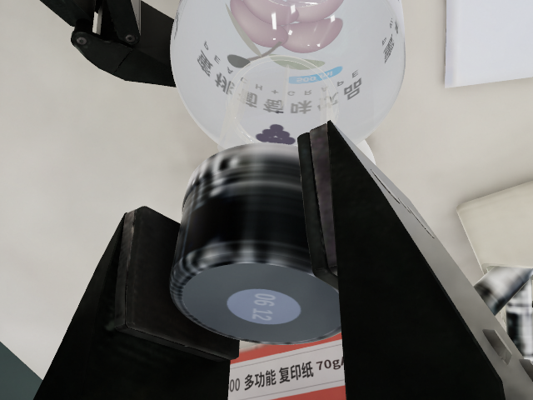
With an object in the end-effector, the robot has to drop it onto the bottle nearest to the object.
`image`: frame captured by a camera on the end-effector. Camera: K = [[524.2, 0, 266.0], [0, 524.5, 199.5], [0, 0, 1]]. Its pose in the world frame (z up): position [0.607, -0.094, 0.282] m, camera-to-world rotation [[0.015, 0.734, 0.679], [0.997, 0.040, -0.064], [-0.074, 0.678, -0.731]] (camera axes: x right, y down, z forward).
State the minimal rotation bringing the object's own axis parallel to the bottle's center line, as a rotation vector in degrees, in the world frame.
[-2, -8, 0]
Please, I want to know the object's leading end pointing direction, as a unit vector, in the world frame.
[-0.14, 0.03, -0.99]
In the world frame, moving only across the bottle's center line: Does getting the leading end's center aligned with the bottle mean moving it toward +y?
No
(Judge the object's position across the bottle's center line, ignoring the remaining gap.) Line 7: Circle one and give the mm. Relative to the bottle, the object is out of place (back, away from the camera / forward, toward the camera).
Forward, toward the camera, 6.9 mm
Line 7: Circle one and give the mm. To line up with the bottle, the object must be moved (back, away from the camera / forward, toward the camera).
Back, away from the camera, 6.9 mm
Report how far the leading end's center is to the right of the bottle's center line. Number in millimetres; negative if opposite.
0.4
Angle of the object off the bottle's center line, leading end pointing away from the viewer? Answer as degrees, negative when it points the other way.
-8
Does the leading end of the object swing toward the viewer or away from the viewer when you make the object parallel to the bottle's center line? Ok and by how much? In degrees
Away, 8°
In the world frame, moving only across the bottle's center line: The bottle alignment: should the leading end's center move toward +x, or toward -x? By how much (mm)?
+x, 6.9 mm
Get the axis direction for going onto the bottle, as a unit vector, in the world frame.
[0.00, 0.00, -1.00]
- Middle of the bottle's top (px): (277, 154)
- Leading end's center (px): (274, 205)
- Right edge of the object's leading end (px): (363, 214)
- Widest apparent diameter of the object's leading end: 179 px
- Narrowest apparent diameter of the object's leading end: 112 px
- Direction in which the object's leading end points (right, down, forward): [0.10, -0.77, 0.62]
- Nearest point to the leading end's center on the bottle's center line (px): (269, 231)
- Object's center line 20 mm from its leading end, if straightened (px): (266, 296)
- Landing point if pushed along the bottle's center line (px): (281, 129)
